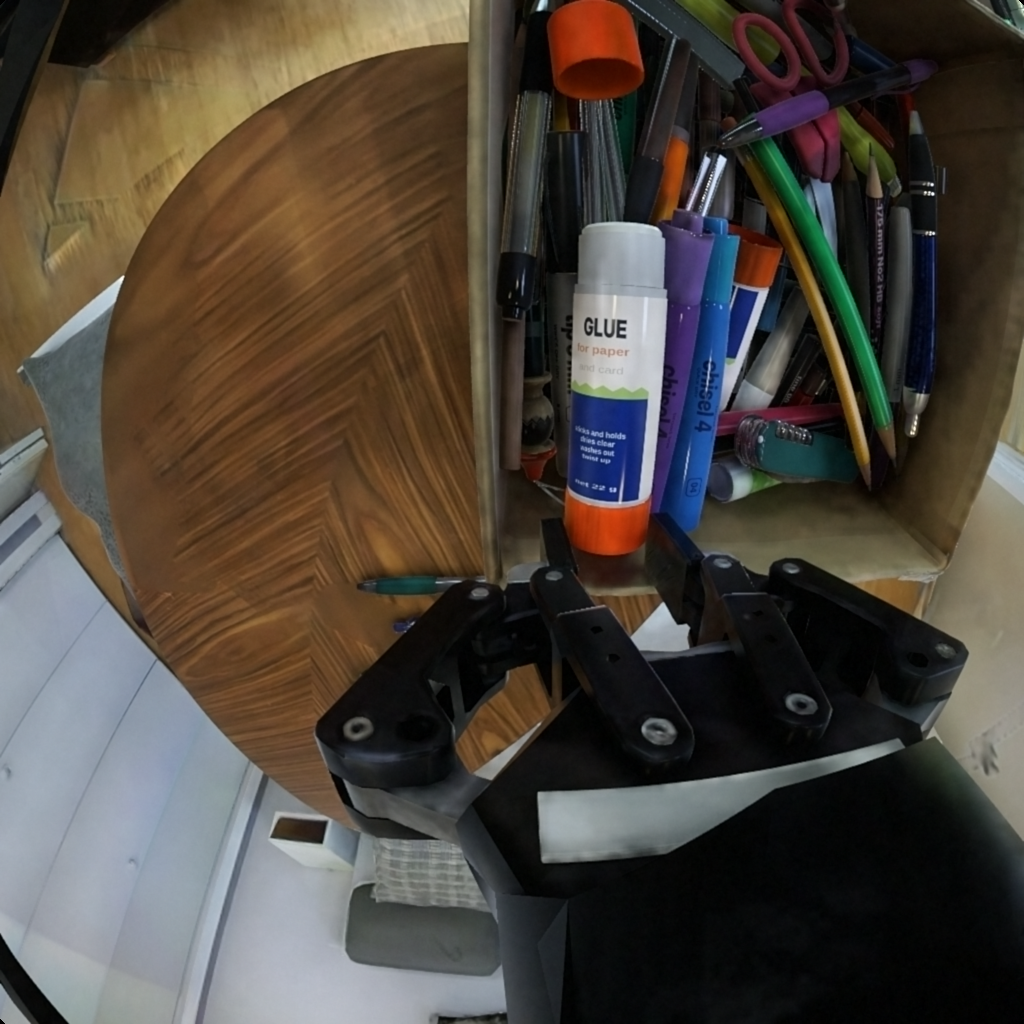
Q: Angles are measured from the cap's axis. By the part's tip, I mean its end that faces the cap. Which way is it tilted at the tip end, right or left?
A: right

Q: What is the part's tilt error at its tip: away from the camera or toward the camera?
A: The tip is off by 7° toward the camera.

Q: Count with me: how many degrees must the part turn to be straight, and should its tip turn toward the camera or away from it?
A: 7 degrees, away from the camera.

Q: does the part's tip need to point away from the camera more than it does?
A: yes
